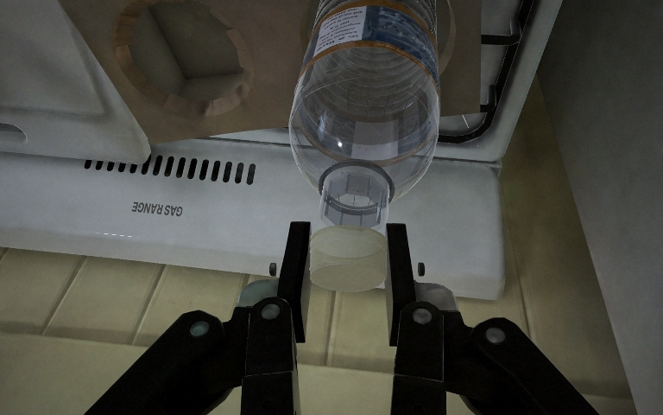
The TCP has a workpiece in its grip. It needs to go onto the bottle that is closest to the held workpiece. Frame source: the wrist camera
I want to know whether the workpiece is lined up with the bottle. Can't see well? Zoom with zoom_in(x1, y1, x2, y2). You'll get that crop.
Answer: zoom_in(260, 140, 430, 310)
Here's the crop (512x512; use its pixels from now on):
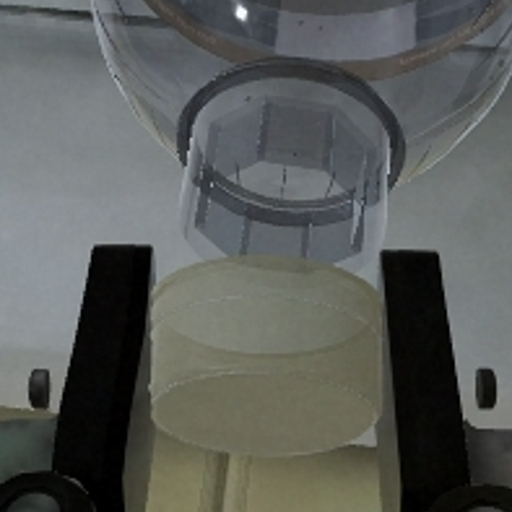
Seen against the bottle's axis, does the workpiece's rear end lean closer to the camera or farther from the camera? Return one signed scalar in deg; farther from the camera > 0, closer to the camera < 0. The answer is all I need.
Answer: 11.5
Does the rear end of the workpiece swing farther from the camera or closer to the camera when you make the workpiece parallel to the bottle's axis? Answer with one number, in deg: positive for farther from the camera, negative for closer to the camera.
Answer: -11.5
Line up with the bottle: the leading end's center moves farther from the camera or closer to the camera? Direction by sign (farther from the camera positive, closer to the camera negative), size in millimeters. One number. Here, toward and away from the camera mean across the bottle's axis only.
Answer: -4
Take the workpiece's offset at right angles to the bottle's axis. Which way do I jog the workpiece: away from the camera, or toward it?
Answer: toward
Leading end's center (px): [265, 310]
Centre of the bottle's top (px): [281, 216]
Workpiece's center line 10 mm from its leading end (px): [263, 390]
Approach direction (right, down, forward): [0.12, -0.74, 0.66]
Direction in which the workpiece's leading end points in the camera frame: [0.04, -0.87, 0.50]
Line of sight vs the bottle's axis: 48.9°
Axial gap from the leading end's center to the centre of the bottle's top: 11 mm
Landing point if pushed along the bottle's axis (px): [273, 239]
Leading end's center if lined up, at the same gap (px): [273, 287]
